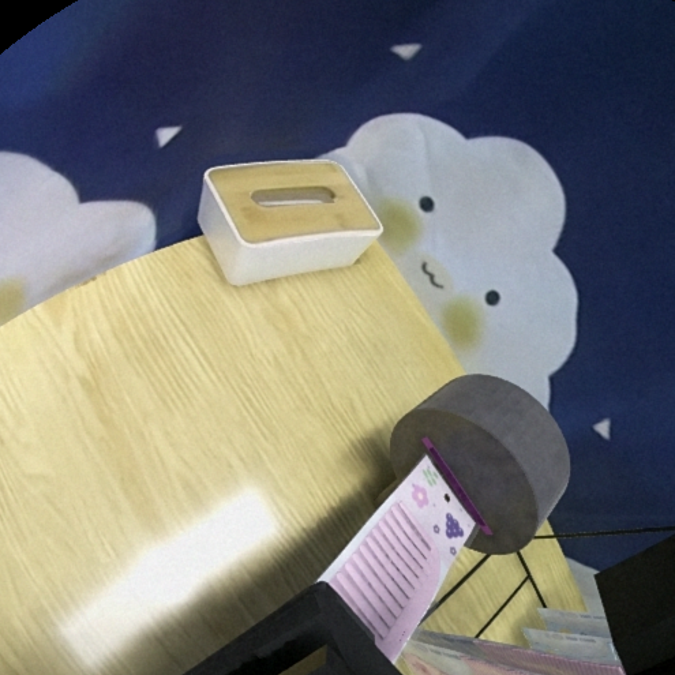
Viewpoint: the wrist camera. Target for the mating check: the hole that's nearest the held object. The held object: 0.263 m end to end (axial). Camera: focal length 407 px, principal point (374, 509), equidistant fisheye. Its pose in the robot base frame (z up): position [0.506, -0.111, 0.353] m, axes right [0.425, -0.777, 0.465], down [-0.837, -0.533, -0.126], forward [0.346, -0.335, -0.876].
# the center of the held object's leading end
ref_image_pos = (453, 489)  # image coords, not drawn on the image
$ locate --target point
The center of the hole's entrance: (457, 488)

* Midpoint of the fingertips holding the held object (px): (347, 644)
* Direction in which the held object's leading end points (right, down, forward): [0.46, -0.55, 0.70]
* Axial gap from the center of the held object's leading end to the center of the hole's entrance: 3.5 mm
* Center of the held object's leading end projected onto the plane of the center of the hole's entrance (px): (456, 486)
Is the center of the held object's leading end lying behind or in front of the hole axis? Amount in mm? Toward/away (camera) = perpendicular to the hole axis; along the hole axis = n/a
0.3 mm in front
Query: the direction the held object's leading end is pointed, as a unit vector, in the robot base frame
[0.90, -0.30, -0.32]
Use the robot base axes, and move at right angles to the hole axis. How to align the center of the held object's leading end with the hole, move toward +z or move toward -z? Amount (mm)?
0.3 mm +z
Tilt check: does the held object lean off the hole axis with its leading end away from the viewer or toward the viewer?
Away
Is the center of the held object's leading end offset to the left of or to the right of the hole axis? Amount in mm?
1.6 mm left
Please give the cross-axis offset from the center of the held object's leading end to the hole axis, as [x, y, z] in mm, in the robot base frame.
[-0.5, -1.5, 0.3]
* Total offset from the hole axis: 1.6 mm
